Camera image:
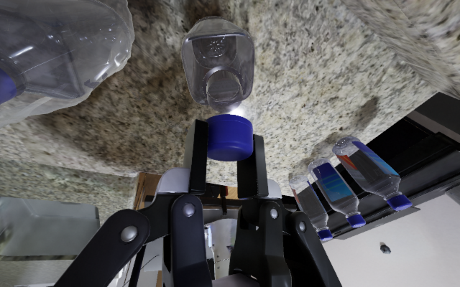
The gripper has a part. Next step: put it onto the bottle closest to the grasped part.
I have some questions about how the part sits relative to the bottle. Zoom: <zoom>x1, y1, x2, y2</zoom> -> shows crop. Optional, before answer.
<zoom>160, 60, 300, 200</zoom>
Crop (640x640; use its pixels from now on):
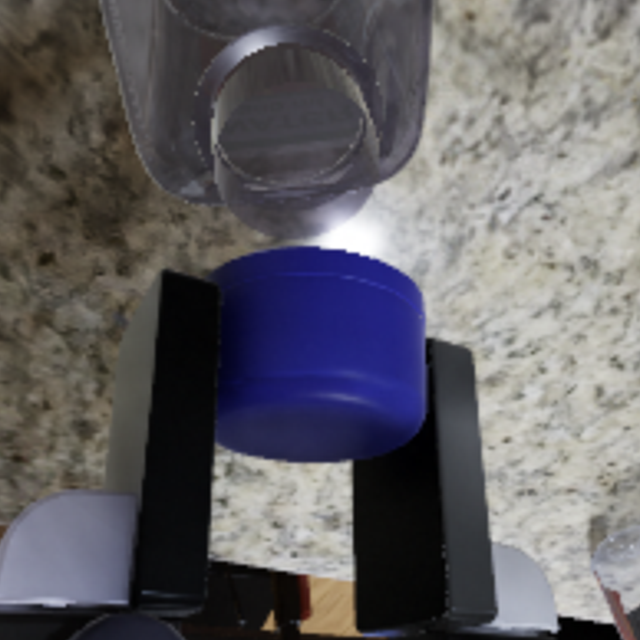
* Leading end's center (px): (309, 308)
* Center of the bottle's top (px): (297, 167)
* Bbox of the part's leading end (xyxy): [195, 243, 424, 355]
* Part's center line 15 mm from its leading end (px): (307, 411)
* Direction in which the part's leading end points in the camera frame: [0.02, -0.92, 0.39]
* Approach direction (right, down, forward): [-0.12, -0.68, 0.72]
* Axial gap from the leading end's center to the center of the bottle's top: 24 mm
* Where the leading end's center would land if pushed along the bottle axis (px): (293, 217)
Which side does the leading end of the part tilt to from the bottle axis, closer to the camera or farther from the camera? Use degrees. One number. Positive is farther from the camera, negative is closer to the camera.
-22.5
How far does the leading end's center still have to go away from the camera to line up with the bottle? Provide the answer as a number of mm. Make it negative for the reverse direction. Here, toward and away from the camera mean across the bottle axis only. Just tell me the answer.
-8
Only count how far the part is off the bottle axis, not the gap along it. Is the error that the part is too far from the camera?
Yes
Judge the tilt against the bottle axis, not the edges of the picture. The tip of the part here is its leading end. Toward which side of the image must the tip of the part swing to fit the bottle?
Left
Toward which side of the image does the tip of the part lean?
Right
